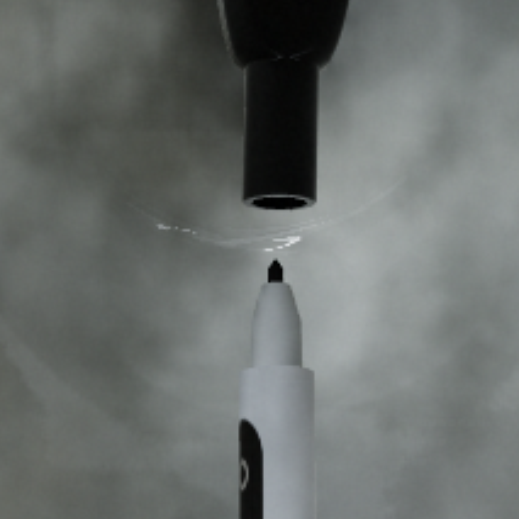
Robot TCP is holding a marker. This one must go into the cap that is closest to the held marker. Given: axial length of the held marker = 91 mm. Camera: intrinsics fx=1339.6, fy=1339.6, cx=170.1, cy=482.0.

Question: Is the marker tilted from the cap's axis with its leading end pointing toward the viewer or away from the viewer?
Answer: away
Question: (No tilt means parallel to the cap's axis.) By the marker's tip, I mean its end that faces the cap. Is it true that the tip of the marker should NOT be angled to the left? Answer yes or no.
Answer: yes
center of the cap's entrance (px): (279,203)
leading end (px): (275,257)
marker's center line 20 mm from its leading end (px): (276,403)
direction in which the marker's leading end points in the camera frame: [0.00, -0.99, 0.14]
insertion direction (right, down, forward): [0.02, -1.00, 0.02]
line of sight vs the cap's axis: 77°
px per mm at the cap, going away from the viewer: 1.7
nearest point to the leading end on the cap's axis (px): (278,259)
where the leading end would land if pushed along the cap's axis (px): (276,200)
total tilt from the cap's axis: 7°
